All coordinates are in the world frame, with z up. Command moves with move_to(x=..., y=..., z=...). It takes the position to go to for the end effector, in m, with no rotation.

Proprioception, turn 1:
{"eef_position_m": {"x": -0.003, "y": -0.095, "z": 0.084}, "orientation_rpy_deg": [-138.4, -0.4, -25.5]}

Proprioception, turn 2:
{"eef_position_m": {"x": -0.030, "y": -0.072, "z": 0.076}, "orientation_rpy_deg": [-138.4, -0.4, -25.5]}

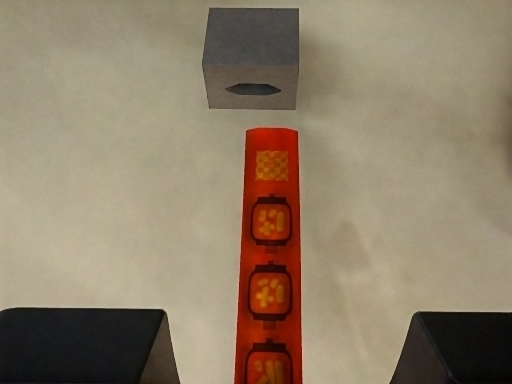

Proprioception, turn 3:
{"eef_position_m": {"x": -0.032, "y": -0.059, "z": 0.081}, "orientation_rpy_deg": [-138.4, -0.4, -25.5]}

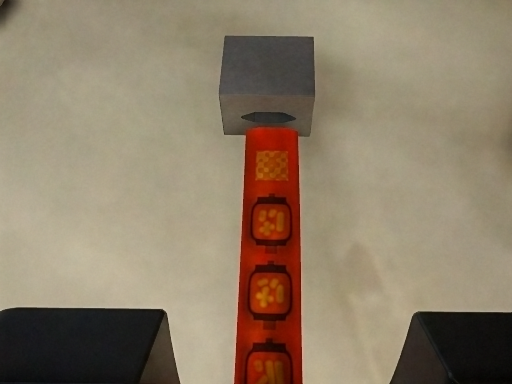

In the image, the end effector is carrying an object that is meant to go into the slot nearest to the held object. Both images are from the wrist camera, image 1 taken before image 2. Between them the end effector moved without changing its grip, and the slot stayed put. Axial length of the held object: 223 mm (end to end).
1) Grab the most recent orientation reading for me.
[-138.4, -0.4, -25.5]
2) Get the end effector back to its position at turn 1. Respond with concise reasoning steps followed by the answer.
Now at {"x": -0.032, "y": -0.059, "z": 0.081}
Move by {"x": 0.029, "y": -0.036, "z": 0.003}
x: -0.032 + 0.029 = -0.003
y: -0.059 - 0.036 = -0.095
z: 0.081 + 0.003 = 0.084
Answer: move_to(x=-0.003, y=-0.095, z=0.084)
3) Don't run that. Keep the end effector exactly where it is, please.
move_to(x=-0.032, y=-0.059, z=0.081)
